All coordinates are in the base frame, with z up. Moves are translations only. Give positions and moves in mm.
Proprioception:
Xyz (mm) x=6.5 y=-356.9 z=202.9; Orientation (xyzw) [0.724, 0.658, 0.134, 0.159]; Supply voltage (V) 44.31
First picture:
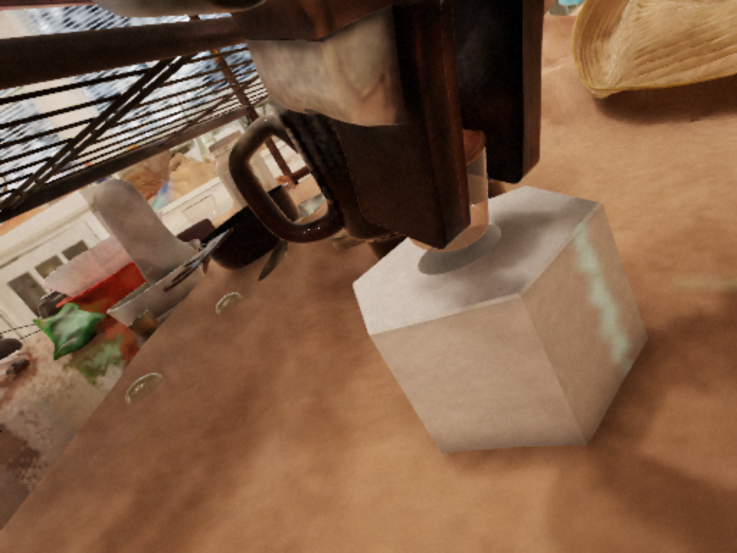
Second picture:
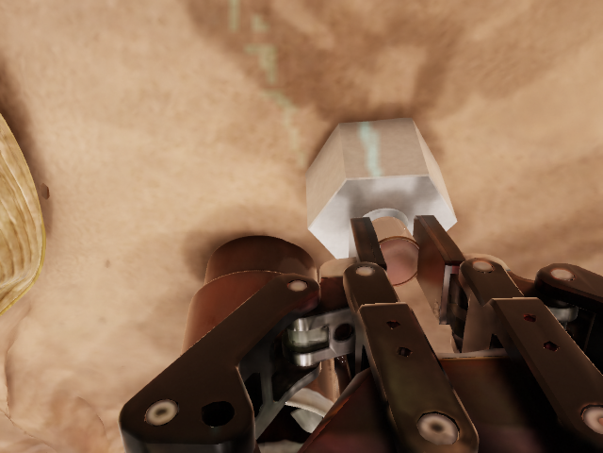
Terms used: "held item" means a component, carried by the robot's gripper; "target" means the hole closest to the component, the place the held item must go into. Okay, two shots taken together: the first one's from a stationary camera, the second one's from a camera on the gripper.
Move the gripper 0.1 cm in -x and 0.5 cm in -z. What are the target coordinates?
x=5.5 y=-356.9 z=197.9
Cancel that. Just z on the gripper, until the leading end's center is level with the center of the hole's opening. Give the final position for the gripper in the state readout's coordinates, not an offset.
x=6.5 y=-356.9 z=197.1
